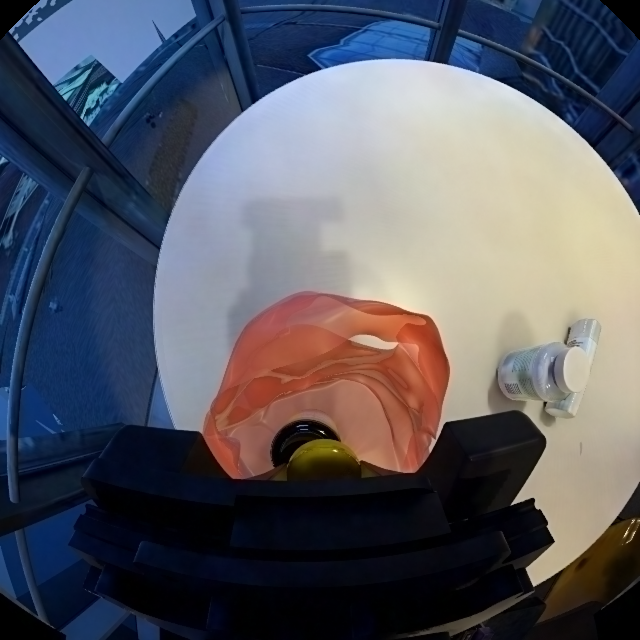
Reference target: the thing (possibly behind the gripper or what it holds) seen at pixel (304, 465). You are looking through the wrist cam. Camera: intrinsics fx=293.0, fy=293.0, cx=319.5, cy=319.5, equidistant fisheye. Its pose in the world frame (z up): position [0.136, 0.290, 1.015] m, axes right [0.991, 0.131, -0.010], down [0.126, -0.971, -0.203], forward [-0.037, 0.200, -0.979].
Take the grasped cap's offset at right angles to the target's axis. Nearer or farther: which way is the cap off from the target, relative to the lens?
Nearer
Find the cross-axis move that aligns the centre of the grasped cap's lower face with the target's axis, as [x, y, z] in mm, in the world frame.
[-11.3, -1.7, 0.0]
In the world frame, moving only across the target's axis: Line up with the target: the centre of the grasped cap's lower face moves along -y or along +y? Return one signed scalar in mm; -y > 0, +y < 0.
+2
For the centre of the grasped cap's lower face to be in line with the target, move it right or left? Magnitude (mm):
left, 11 mm
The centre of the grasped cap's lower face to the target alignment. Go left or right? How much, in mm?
left, 11 mm
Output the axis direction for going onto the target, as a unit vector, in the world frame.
[0.00, 0.00, -1.00]
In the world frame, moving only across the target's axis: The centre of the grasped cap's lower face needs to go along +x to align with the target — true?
no
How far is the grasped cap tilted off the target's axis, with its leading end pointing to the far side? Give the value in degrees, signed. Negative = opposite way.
-7.6
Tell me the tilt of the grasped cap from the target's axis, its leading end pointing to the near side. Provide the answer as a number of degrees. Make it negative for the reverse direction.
+7.6
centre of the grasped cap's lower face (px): [323, 471]
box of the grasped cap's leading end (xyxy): [287, 439, 360, 501]
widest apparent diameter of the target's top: 54 px
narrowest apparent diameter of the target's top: 49 px
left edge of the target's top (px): [277, 462]
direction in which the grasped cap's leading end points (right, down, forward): [0.00, 0.07, 1.00]
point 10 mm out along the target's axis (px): [303, 470]
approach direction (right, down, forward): [0.01, 0.20, 0.98]
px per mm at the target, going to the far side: 1.6
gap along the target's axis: 13 mm
